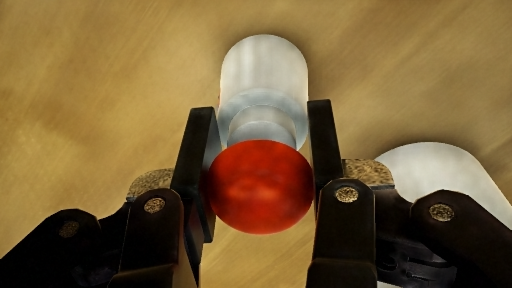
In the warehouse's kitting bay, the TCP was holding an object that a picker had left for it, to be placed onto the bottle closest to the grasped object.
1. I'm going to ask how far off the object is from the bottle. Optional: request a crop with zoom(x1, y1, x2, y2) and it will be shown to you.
zoom(180, 70, 340, 230)
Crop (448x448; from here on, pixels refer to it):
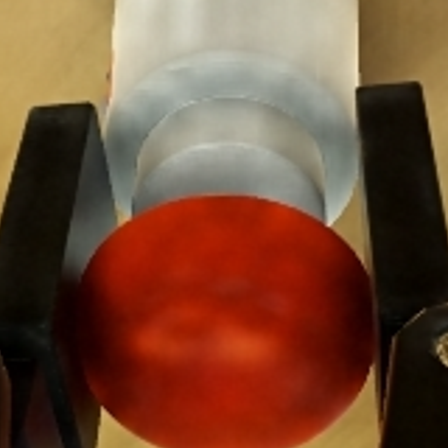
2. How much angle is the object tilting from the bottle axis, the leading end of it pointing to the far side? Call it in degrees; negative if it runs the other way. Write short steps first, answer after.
If it were straight, the object would be seen about 42° from end-on
It's seen about 43° from end-on
Its tail end leans 43 - 42 = 1° to the far side, so its leading end points to the near side
Final answer: -1
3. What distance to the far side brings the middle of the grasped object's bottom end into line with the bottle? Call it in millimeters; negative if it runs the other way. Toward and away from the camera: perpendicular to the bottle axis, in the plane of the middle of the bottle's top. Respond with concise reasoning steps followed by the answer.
Leading end at [226, 308], bottle at [228, 226]
Gap along the axis ≈ 16.4 mm
Pushed straight on, it lands at [229, 209]
Its miss has a component of 17.3 px to the near side
Scale that way ≈ 7.12 px/mm
Offset = 17.3 / 7.12 = 2.4 mm
Final answer: 2.4
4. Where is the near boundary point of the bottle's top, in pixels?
[231, 144]
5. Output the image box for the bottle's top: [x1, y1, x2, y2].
[131, 146, 325, 299]
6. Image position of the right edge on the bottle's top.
[327, 230]
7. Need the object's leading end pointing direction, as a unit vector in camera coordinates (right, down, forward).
[0.04, -0.62, 0.79]
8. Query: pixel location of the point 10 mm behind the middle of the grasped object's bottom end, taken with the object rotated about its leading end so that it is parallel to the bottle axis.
[223, 379]
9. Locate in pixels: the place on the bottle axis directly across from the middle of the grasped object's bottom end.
[224, 326]
